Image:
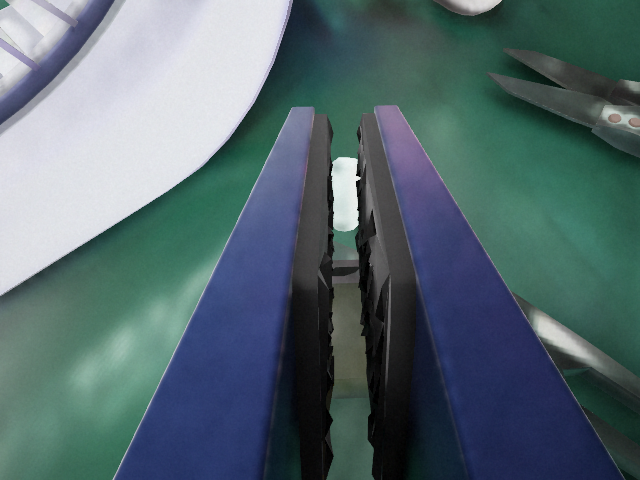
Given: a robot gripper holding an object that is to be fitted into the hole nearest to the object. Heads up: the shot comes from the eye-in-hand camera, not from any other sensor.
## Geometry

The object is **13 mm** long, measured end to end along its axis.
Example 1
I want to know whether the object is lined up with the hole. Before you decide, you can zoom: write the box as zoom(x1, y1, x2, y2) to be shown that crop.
zoom(220, 140, 450, 370)
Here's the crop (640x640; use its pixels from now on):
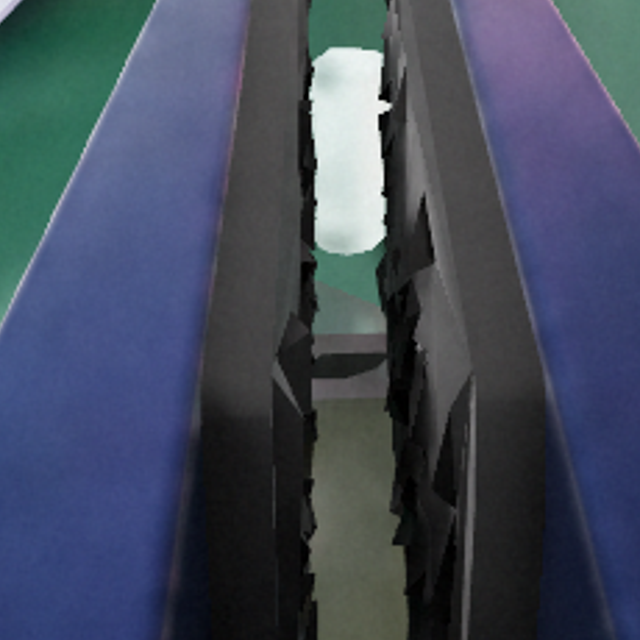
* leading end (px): [352, 248]
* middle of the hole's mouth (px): [349, 365]
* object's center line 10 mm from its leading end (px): [351, 100]
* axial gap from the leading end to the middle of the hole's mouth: 10 mm
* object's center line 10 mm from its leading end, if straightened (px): [351, 99]
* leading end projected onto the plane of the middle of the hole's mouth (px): [352, 379]
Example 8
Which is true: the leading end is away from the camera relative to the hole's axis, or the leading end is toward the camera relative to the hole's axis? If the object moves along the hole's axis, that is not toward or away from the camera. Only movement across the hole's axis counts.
toward
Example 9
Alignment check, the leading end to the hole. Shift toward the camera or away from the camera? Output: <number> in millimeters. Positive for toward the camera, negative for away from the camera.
-2
